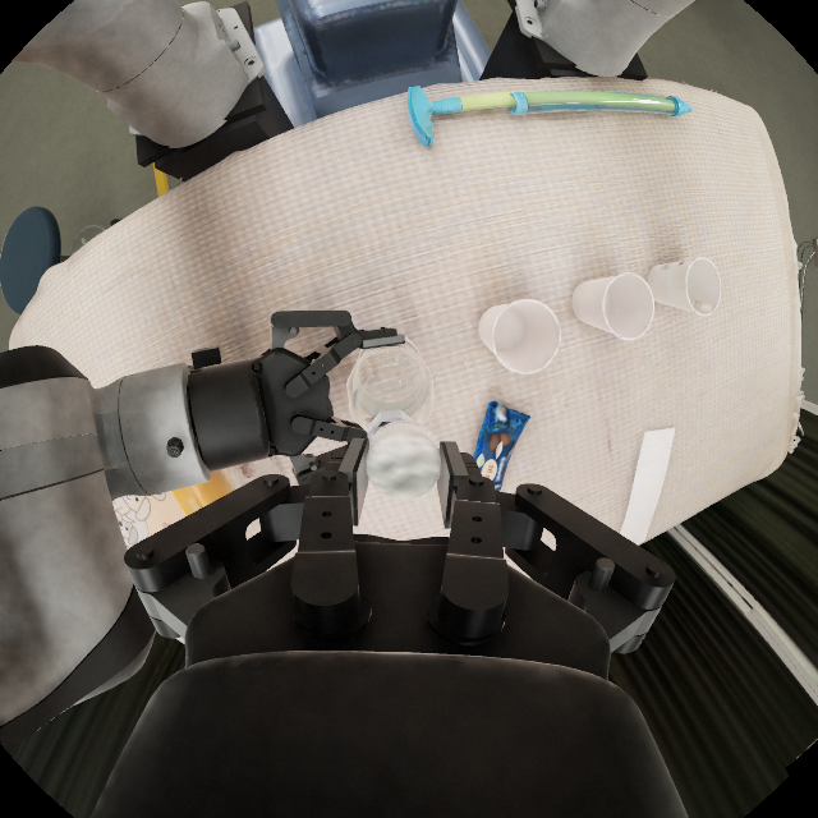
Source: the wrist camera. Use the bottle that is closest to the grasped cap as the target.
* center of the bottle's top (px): [392, 441]
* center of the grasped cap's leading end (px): [403, 452]
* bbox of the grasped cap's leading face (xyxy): [369, 420, 438, 483]
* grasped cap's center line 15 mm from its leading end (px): [403, 466]
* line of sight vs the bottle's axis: 23°
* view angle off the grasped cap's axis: 23°
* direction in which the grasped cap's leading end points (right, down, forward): [0.00, -0.27, 0.96]
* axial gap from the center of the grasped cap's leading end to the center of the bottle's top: 17 mm
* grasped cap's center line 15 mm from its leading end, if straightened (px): [405, 467]
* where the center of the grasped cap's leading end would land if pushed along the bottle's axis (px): [402, 438]
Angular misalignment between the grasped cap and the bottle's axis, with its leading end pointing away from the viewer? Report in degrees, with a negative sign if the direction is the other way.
2
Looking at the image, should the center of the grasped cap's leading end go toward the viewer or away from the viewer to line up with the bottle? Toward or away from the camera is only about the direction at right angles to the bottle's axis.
away
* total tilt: 4°
